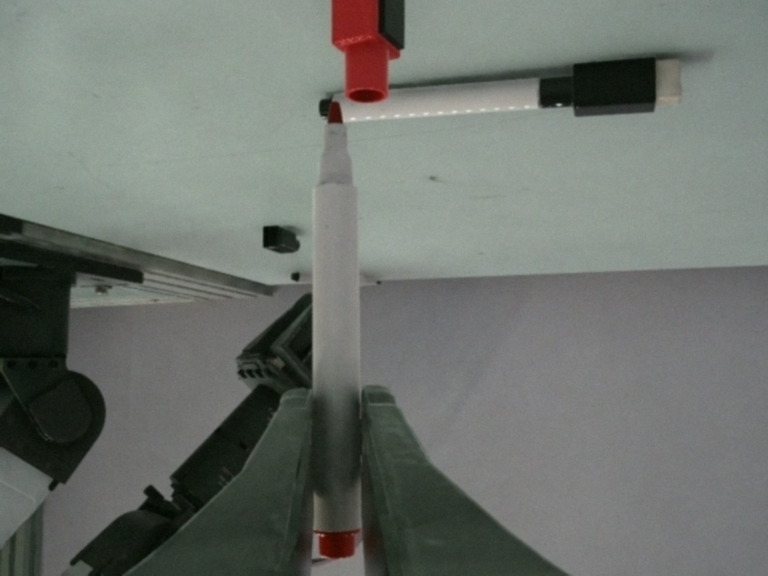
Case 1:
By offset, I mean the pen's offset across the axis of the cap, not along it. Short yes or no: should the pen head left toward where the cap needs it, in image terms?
No

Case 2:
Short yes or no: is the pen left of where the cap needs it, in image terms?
Yes

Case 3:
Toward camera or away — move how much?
5.9 mm away from the camera.

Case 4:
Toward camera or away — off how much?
5.9 mm toward the camera.

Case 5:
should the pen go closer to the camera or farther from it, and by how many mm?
farther from the camera, 5.9 mm
